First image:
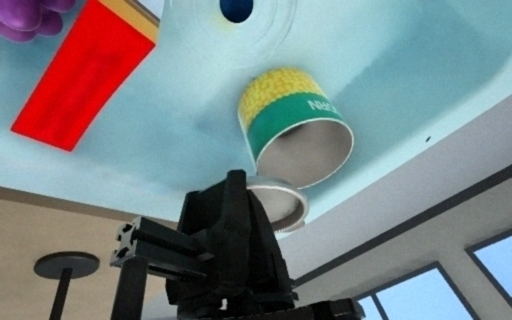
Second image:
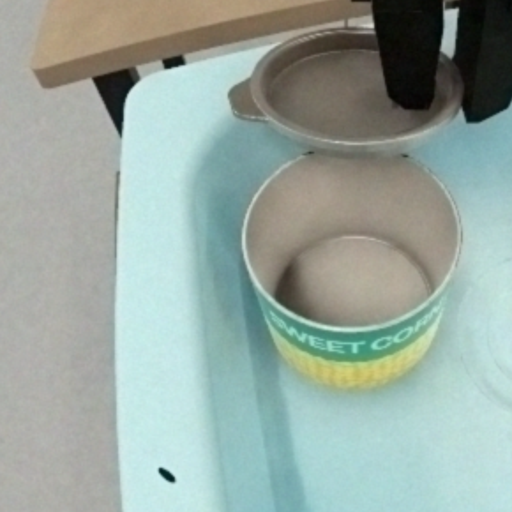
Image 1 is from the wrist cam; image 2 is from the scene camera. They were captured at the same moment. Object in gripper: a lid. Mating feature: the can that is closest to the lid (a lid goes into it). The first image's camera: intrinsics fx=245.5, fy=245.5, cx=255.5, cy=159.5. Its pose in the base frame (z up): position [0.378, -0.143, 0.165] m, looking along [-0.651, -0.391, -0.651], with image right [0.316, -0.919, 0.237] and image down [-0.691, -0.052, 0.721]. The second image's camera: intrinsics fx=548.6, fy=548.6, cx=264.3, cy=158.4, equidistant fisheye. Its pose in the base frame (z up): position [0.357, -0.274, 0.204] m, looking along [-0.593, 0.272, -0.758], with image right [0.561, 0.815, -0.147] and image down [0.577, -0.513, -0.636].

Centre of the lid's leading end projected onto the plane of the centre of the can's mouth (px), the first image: (249, 188)
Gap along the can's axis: 10 mm

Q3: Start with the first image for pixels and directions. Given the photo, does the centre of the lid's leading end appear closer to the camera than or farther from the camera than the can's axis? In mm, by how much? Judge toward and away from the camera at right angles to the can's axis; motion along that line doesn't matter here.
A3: Farther, 8 mm

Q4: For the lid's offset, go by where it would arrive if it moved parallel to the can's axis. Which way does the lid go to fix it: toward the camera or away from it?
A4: Toward the camera, 8 mm.
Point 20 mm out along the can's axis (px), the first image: (319, 186)
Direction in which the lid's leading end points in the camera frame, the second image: [0.09, 0.75, 0.65]
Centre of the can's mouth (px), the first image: (305, 159)
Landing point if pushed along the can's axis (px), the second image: (357, 123)
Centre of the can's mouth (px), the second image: (351, 227)

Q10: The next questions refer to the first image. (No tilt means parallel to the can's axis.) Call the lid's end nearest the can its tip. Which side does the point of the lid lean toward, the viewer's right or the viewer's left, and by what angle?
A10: The viewer's right, 10°
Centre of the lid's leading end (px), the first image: (253, 202)
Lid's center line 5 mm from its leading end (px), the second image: (357, 86)
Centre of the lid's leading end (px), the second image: (356, 100)

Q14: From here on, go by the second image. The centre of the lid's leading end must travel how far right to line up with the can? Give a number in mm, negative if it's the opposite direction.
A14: -3

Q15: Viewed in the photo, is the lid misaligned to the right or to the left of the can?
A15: Right
